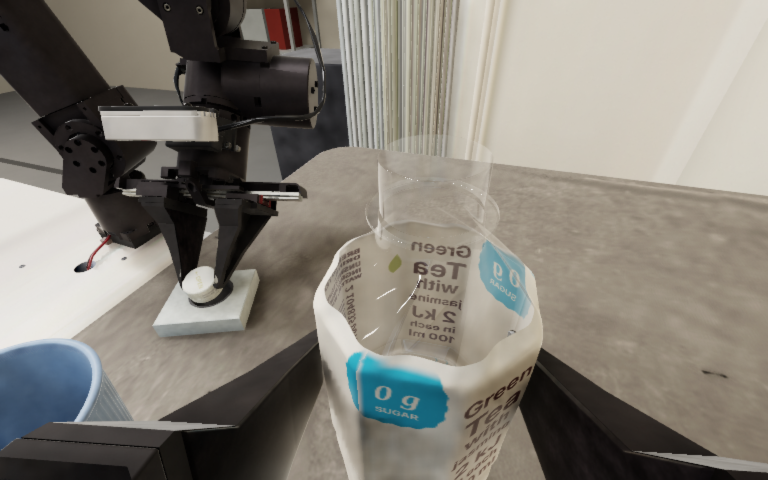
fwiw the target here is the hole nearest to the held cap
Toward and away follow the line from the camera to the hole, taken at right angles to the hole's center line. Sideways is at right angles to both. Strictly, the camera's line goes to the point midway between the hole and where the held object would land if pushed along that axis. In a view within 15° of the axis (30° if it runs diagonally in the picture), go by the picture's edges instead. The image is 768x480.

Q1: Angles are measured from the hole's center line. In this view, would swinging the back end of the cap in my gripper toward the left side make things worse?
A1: Yes
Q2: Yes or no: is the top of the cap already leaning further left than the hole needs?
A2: yes
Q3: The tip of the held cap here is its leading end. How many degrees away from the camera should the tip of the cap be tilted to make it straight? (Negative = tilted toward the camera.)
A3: -11°
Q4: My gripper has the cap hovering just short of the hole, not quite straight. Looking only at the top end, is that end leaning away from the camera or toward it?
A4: Toward the camera.
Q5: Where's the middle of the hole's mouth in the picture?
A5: (211, 292)
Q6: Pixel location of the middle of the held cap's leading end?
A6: (206, 288)
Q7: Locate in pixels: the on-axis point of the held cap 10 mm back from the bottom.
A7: (201, 282)
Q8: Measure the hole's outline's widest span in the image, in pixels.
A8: 43 px
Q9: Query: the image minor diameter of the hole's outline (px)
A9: 23 px
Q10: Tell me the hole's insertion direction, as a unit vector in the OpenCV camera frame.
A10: [0.03, 0.81, 0.59]
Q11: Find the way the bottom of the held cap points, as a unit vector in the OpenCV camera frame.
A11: [0.05, 0.64, 0.77]
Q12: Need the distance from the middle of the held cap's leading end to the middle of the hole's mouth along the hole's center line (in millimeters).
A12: 5.1 mm
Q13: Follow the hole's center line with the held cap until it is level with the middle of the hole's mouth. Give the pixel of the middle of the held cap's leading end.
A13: (208, 292)
